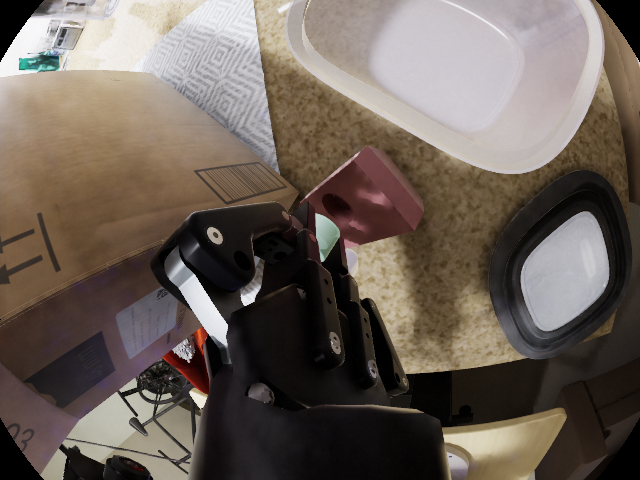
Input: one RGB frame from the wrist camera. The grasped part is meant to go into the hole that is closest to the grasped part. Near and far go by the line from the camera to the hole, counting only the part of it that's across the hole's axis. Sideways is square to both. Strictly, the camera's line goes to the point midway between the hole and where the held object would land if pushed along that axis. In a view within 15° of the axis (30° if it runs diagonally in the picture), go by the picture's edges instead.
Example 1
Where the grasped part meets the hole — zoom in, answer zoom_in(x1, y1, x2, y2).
zoom_in(280, 160, 380, 260)
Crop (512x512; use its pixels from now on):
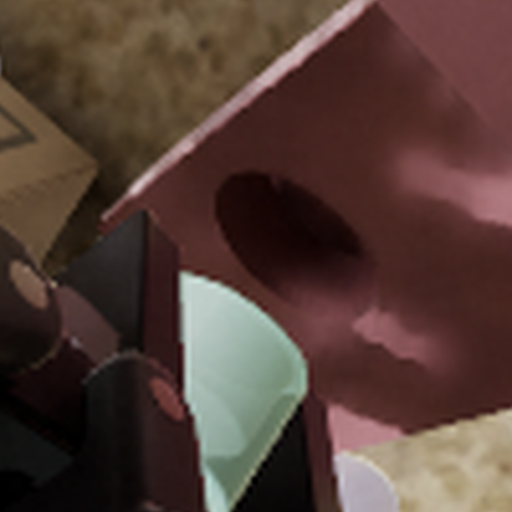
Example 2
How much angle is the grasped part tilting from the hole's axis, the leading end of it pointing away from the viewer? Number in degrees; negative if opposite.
-0.3
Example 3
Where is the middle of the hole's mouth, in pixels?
(294, 248)
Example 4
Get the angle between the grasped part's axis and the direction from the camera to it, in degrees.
63.6
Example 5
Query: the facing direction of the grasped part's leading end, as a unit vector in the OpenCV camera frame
[0.52, -0.76, 0.39]
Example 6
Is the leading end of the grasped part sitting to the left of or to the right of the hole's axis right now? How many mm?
0.7 mm right
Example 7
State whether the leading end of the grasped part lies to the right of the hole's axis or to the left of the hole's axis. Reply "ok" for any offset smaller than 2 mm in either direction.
ok
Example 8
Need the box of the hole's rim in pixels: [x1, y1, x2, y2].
[214, 171, 378, 321]
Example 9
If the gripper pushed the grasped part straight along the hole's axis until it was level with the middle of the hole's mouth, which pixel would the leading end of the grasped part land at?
(302, 247)
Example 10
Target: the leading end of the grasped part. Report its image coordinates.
(225, 337)
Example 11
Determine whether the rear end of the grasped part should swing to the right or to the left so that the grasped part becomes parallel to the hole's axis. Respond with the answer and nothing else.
Left
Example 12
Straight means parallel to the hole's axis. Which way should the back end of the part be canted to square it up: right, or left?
It should be canted left.
